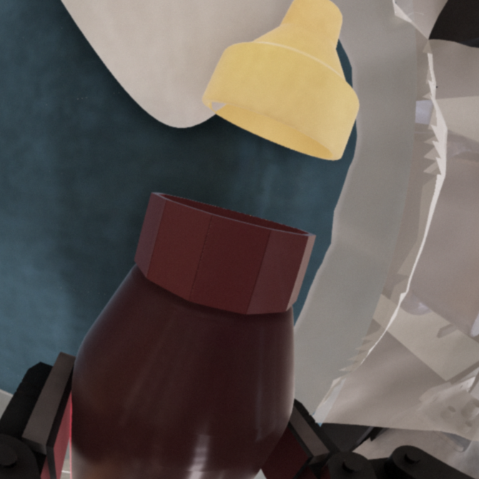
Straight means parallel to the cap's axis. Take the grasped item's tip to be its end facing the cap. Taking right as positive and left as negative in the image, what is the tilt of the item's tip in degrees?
-9°
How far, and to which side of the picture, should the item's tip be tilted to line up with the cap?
9° to the right
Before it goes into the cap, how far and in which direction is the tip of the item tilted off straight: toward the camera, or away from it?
7° away from the camera
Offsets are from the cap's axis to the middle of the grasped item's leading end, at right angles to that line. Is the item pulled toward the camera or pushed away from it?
pulled
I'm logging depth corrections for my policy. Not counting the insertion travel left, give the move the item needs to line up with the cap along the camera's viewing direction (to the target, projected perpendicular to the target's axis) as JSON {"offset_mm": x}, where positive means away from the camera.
{"offset_mm": 18.4}
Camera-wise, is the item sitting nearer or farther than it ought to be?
nearer
